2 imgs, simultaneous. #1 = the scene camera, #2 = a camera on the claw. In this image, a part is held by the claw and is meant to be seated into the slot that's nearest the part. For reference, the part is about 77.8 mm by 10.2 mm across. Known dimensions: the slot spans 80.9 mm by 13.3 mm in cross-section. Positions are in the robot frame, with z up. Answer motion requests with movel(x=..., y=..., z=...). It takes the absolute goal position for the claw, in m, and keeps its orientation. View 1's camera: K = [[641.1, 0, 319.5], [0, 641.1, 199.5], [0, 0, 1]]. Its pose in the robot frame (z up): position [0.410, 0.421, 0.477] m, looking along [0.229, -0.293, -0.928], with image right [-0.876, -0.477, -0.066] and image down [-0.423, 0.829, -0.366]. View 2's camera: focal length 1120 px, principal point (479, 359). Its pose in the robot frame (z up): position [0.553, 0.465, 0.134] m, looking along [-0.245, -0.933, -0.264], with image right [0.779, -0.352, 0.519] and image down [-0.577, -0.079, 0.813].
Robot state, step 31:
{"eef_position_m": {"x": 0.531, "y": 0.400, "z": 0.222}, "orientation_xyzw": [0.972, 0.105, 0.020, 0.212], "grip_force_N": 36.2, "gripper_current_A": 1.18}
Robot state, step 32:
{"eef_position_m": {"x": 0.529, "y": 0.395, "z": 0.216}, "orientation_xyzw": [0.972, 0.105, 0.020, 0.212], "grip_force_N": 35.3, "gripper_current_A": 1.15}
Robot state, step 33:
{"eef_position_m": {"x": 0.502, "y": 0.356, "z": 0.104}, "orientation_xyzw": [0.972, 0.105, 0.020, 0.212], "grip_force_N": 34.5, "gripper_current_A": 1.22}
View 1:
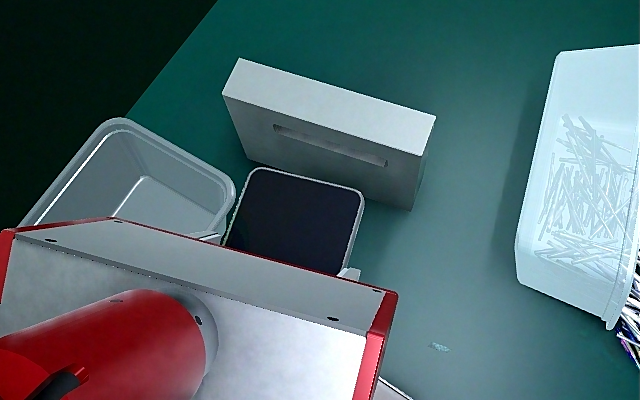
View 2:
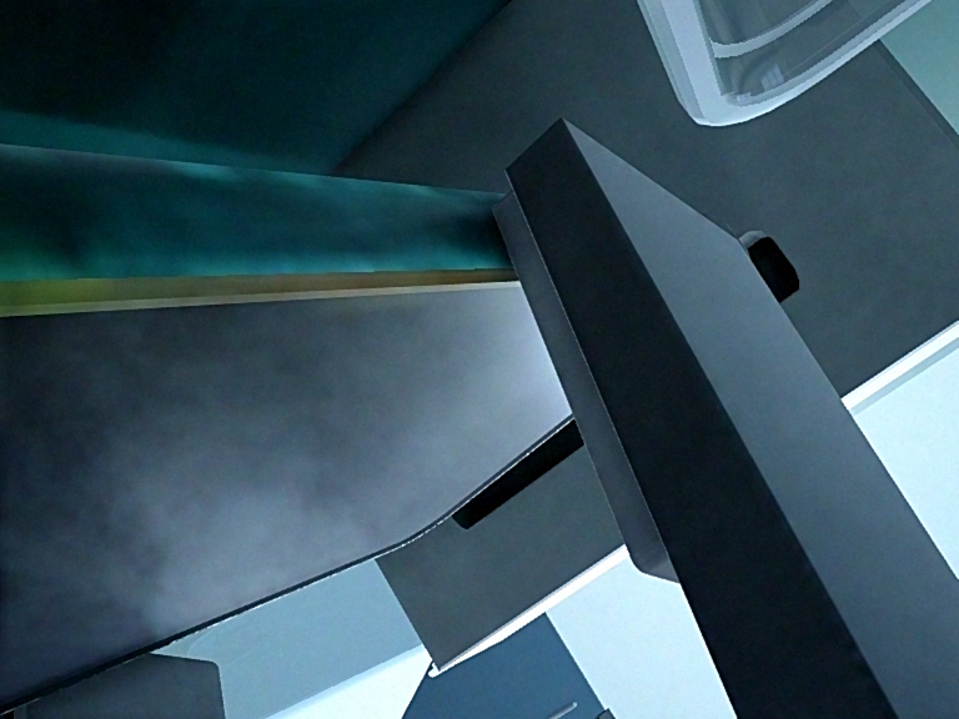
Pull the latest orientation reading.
[0.972, 0.105, 0.020, 0.212]
